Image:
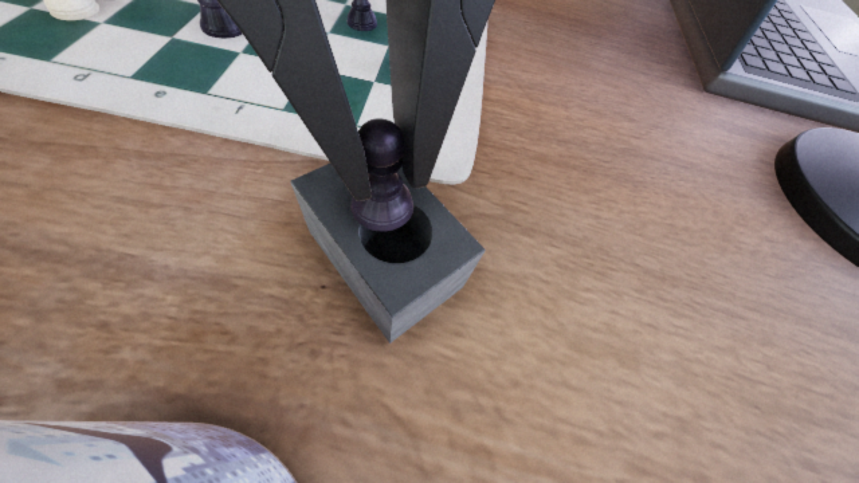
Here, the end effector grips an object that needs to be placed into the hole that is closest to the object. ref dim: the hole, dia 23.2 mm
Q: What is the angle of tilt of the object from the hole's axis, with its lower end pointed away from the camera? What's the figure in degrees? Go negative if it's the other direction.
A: -3
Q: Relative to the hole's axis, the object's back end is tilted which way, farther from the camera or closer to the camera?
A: farther
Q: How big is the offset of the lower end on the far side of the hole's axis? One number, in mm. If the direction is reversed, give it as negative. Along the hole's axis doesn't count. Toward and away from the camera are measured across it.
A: 8.4
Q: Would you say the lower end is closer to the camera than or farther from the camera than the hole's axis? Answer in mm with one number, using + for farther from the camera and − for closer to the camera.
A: 8.4
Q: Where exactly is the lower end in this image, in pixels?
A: (382, 206)
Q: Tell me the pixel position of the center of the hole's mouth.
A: (396, 230)
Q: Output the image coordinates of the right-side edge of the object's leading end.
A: (413, 207)
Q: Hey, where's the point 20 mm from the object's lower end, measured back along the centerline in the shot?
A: (381, 160)
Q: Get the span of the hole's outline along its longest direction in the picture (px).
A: 74
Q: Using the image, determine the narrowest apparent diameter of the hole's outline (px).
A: 62
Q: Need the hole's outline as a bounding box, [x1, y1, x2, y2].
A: [358, 200, 432, 263]
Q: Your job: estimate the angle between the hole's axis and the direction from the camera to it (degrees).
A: 32
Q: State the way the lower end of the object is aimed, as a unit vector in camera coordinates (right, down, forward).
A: [-0.10, 0.53, 0.84]
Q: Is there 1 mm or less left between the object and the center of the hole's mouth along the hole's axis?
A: yes
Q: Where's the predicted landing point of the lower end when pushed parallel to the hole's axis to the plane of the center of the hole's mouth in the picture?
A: (382, 207)
